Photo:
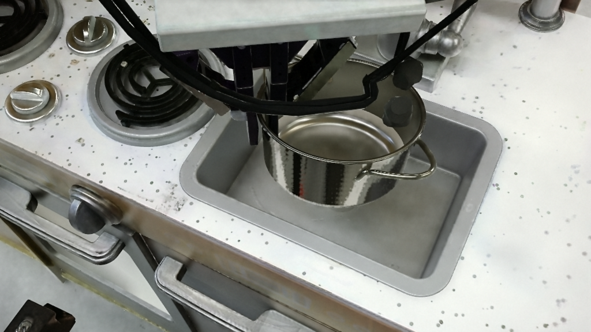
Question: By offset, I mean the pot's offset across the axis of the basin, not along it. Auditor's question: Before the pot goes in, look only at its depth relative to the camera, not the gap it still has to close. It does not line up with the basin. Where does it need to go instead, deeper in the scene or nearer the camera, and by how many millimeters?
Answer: Deeper in the scene, 25 mm

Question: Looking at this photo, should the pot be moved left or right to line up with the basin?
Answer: It should be moved right.

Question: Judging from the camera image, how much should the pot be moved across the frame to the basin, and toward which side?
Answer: 7 mm toward the right

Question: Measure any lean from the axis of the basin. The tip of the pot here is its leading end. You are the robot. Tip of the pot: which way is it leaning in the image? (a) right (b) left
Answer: b

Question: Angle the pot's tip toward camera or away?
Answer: away

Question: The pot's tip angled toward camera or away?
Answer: toward

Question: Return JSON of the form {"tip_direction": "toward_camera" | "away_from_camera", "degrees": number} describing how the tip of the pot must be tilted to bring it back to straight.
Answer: {"tip_direction": "away_from_camera", "degrees": 14}
